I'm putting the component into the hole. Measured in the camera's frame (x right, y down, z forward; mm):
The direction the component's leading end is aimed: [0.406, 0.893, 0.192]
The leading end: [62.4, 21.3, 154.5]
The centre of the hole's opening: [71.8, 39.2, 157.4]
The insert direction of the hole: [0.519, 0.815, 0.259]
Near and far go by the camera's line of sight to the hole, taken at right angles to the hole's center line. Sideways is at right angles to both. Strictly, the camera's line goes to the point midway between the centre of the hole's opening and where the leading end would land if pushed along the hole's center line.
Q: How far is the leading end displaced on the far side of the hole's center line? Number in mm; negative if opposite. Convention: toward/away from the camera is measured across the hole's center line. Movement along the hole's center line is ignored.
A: 3

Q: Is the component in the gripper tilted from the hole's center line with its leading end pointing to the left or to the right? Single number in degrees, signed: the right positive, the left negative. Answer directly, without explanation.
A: -6

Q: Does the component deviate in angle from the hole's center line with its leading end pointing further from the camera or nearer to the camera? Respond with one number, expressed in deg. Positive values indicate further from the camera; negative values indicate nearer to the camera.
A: -6

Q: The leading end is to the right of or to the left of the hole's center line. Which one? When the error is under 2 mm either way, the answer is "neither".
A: neither
